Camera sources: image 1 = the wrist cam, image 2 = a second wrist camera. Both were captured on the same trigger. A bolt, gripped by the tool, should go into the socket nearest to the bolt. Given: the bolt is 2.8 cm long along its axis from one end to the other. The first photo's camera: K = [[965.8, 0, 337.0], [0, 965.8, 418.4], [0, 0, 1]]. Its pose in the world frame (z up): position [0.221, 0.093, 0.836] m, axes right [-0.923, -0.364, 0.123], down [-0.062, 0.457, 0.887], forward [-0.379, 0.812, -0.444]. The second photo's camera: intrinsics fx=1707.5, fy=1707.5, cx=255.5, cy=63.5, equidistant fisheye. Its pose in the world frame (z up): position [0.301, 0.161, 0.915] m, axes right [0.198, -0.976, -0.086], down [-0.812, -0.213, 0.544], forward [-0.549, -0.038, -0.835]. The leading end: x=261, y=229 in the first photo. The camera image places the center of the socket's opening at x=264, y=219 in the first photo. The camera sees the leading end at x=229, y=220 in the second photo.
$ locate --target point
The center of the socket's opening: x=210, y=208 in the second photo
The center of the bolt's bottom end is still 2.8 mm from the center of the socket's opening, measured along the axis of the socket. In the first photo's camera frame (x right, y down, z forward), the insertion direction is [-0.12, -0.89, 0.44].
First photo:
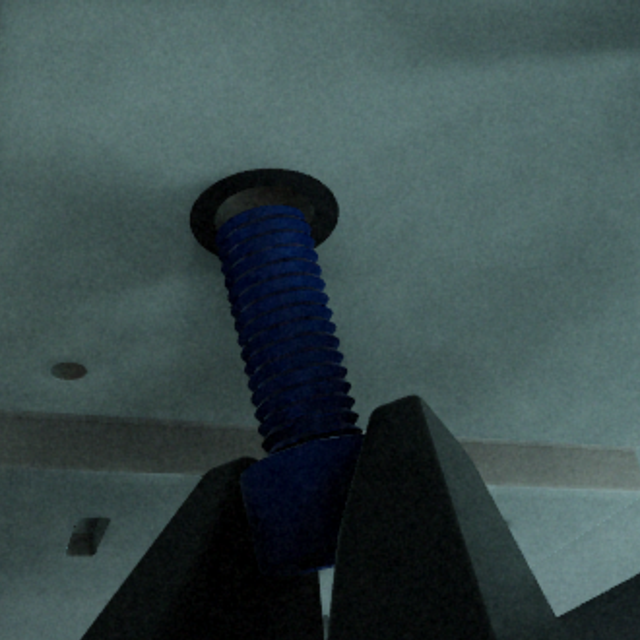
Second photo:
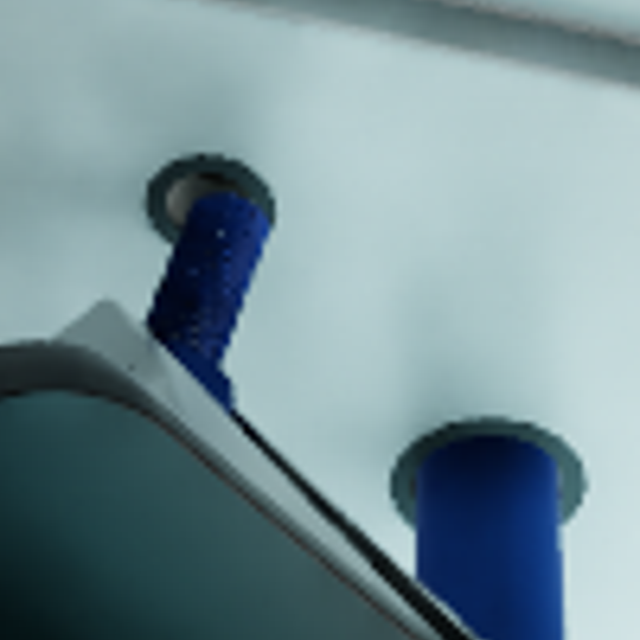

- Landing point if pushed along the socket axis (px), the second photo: x=232, y=203

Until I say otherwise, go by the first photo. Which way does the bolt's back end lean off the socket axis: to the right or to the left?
Right

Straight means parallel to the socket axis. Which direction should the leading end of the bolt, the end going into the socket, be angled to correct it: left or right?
right

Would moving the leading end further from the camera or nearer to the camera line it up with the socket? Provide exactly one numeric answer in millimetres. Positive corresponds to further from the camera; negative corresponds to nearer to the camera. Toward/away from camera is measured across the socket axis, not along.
+2.3

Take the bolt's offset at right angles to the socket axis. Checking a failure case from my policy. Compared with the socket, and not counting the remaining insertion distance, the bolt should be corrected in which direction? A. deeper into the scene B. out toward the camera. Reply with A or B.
A
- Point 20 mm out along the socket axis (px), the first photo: x=287, y=422
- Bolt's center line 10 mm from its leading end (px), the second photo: x=200, y=296

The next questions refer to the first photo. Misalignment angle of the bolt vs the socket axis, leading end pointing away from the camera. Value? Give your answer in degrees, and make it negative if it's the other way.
-12
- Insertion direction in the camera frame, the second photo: [0.09, -0.54, 0.83]
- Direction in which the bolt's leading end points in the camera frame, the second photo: [0.26, -0.65, 0.72]
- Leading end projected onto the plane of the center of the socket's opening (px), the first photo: x=258, y=203
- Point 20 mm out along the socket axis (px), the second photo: x=186, y=343

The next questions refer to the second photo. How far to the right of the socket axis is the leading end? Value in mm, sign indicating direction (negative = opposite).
+2.1

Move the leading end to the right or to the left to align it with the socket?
Left

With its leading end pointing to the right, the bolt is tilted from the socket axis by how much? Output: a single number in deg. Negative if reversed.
+9

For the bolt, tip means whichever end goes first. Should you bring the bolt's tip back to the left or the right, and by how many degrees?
The left, 9°
